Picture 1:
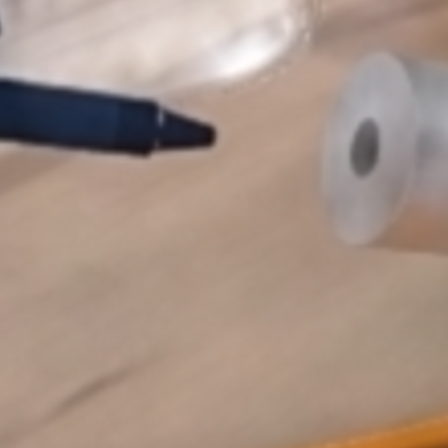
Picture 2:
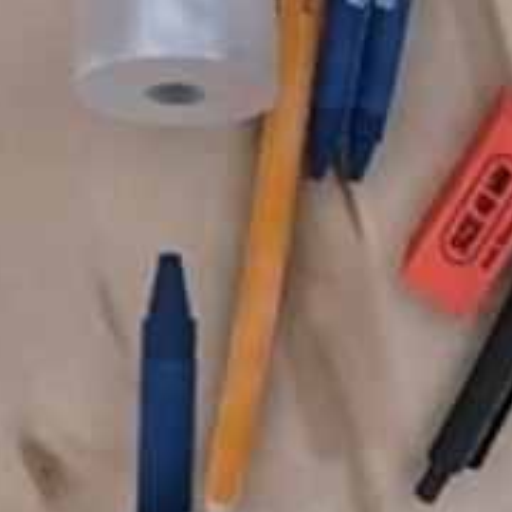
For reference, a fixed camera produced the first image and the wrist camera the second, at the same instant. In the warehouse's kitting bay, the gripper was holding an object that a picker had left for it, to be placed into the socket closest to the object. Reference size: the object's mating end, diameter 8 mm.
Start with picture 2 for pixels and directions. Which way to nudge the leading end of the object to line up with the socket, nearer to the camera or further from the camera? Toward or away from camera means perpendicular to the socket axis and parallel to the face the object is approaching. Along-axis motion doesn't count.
nearer

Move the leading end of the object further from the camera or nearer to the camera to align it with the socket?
nearer
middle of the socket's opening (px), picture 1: (364, 148)
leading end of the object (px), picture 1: (214, 137)
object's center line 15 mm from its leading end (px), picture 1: (109, 123)
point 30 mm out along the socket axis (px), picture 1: (168, 118)
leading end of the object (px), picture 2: (169, 252)
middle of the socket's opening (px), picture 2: (175, 94)
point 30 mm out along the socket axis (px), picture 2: (172, 304)
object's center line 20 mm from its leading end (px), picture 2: (167, 397)
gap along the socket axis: 23 mm
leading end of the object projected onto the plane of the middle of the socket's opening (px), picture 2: (172, 99)
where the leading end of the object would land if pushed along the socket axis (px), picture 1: (359, 158)

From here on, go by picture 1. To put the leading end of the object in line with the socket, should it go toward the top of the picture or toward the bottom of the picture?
up
